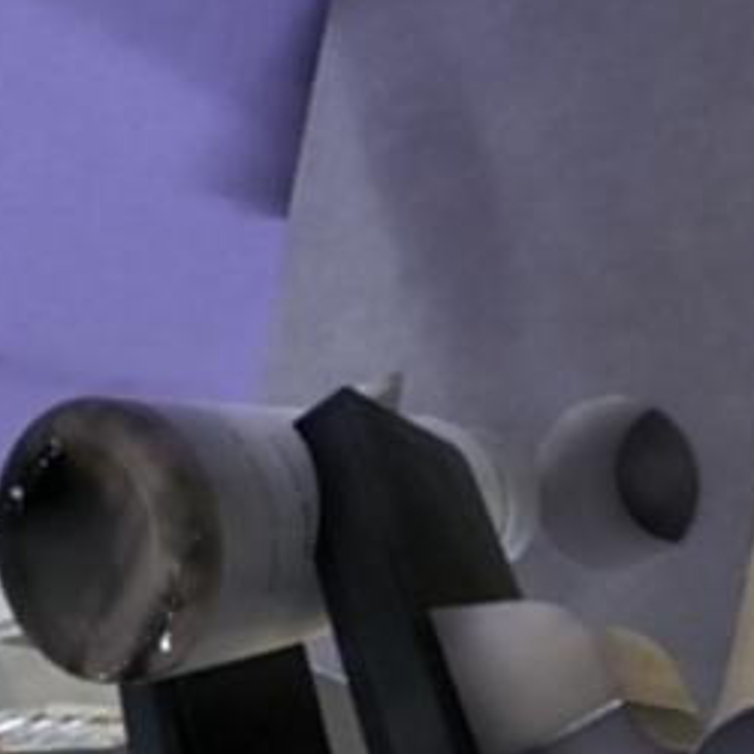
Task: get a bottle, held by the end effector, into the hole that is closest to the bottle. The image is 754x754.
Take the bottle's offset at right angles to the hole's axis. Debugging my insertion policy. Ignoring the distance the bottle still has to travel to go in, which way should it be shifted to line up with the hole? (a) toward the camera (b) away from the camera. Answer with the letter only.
a
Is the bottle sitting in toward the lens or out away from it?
out
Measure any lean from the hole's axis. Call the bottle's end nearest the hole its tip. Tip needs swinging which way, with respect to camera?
Toward the camera.
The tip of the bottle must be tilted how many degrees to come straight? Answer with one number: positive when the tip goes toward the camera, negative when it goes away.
+5°
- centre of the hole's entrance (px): [613, 485]
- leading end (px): [473, 500]
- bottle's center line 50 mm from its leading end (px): [273, 525]
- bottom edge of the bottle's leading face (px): [484, 572]
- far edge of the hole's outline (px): [532, 498]
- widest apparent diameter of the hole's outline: 177 px
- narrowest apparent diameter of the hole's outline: 167 px
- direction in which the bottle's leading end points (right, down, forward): [0.41, 0.23, 0.88]
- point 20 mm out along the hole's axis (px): [559, 494]
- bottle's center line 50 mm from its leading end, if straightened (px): [239, 527]
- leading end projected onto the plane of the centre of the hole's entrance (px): [520, 493]
